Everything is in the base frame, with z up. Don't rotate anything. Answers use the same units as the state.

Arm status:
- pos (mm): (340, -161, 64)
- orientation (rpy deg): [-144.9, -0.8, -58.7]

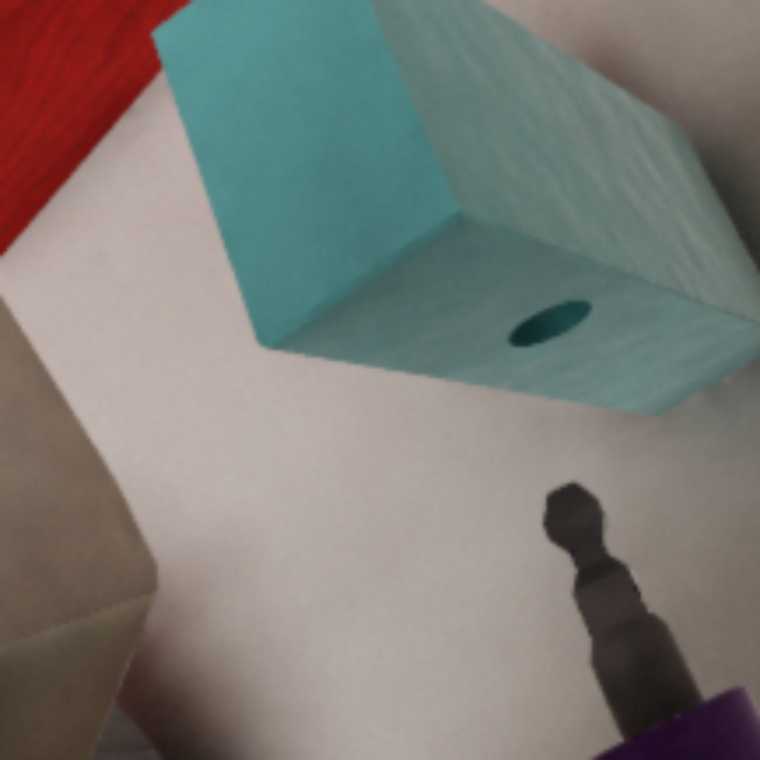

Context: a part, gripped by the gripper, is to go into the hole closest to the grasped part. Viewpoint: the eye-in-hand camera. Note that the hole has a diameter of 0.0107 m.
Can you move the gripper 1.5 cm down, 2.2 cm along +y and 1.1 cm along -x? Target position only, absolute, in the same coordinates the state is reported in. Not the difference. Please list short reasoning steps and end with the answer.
Now at (340, -161, 64)
Move by (-11, 22, -15)
x: 340 - 11 = 329
y: -161 + 22 = -139
z: 64 - 15 = 49
=> (329, -139, 49)
